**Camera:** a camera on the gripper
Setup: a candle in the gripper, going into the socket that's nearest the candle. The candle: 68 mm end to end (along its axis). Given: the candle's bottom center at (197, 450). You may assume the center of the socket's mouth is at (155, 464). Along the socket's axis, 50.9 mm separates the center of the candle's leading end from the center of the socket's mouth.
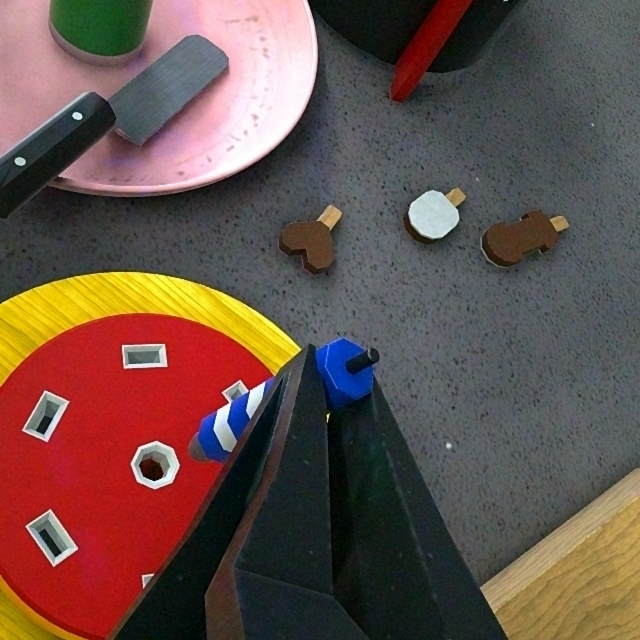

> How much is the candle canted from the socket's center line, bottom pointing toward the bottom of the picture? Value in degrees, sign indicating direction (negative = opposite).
3

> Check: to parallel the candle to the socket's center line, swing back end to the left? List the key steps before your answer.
Bottom at (197, 450)
50 mm back along its center line: (317, 385)
If it were straight, that would be at (256, 387)
The difference has a component of 64.3 px to the right
At about 4.8 px/mm, that's 64.3 / 4.8 = 13.4 mm
Its back end leans asin(13.4 / 50) = 16° that way, so its bottom points to the left
Answer: yes

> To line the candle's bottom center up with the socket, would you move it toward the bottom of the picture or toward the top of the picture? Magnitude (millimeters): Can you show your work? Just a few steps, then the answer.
Bottom at (197, 450), socket at (155, 464)
Gap along the axis ≈ 50.9 mm
Pushed straight in, it lands at (159, 491)
Its miss has a component of 26.2 px toward the bottom of the picture
Scale that way ≈ 3.24 px/mm
Offset = 26.2 / 3.24 = 8.1 mm
Answer: 8.1 mm up
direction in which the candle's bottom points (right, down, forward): [-0.60, 0.39, 0.70]
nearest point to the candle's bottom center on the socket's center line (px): (191, 418)
